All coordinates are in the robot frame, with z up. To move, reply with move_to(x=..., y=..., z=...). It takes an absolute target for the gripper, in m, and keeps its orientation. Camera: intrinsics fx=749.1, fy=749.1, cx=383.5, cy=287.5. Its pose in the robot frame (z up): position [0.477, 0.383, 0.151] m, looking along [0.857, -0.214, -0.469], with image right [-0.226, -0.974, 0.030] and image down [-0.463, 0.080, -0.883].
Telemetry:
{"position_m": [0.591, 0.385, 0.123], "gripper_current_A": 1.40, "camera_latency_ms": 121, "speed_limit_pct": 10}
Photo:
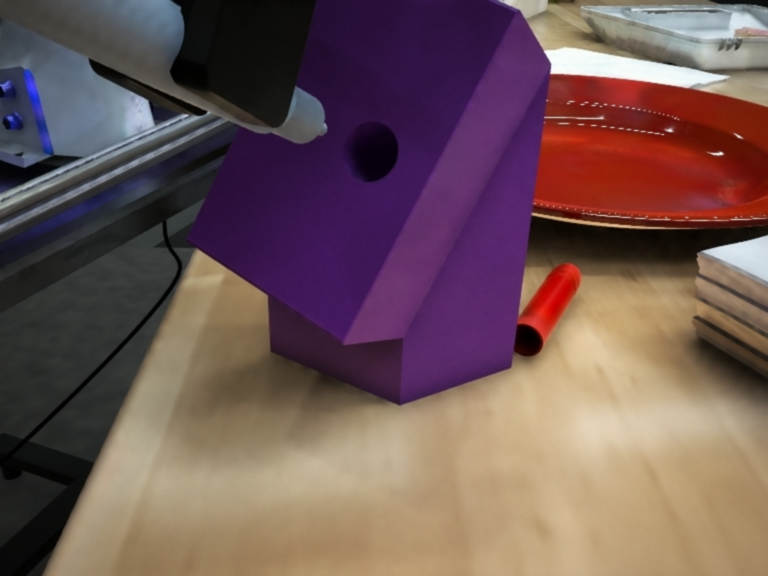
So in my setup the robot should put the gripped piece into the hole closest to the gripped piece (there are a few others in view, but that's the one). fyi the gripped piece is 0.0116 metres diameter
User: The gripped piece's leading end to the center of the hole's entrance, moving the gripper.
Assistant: move_to(x=0.608, y=0.372, z=0.113)

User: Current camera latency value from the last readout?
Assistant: 121 ms
